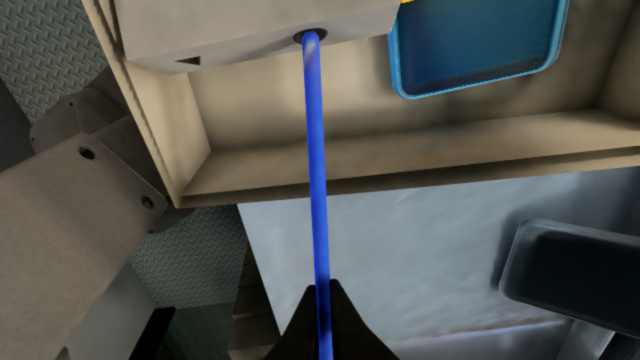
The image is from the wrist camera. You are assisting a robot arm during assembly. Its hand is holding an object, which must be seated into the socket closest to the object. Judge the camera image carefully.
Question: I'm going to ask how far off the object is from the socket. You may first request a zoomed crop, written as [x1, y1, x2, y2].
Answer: [240, 0, 370, 130]
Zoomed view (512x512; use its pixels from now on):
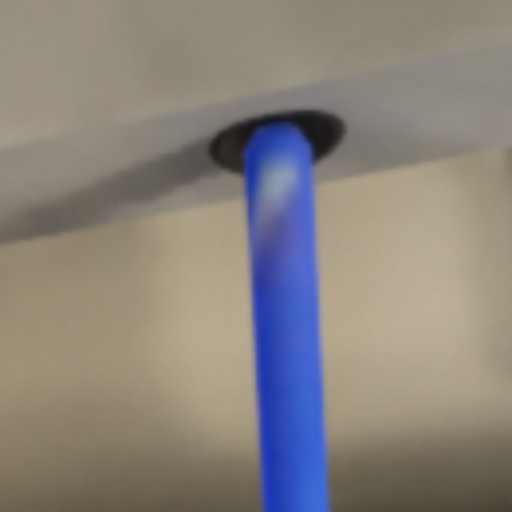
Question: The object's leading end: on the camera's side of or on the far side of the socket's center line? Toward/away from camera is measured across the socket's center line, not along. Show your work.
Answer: Leading end at [276, 129], socket at [278, 146]
Gap along the axis ≈ 0.1 mm
Pushed straight in, it lands at [276, 127]
Its miss has a component of 19.2 px towards the camera
Scale that way ≈ 4.61 px/mm
Offset = 19.2 / 4.61 = 4.2 mm
Final answer: Camera's side
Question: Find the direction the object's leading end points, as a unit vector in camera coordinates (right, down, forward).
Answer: [-0.05, -0.99, -0.14]
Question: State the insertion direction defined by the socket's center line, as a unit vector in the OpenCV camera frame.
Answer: [-0.14, -0.98, -0.11]
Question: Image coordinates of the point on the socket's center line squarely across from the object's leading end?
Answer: [279, 148]
